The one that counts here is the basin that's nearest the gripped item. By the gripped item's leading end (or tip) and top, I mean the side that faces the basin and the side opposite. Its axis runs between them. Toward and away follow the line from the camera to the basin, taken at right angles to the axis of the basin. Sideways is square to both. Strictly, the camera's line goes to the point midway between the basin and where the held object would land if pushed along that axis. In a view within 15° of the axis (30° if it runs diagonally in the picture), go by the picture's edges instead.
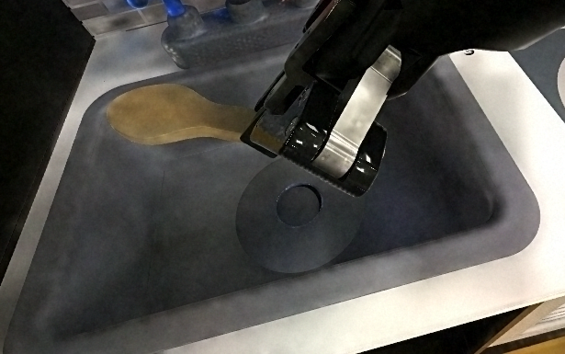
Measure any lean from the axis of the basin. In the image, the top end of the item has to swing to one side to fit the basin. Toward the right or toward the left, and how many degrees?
Toward the left, 6°
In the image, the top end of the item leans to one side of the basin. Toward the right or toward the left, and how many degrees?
Toward the right, 6°
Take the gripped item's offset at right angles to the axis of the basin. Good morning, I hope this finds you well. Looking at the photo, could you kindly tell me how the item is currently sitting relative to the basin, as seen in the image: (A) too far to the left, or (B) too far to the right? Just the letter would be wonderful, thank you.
A
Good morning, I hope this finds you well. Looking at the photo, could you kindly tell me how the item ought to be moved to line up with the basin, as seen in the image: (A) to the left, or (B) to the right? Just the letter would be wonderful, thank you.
B
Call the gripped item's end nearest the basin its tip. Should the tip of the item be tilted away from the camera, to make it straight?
No
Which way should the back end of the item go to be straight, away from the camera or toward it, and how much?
Away from the camera, 4 degrees.
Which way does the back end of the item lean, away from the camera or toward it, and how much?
Toward the camera, 4 degrees.
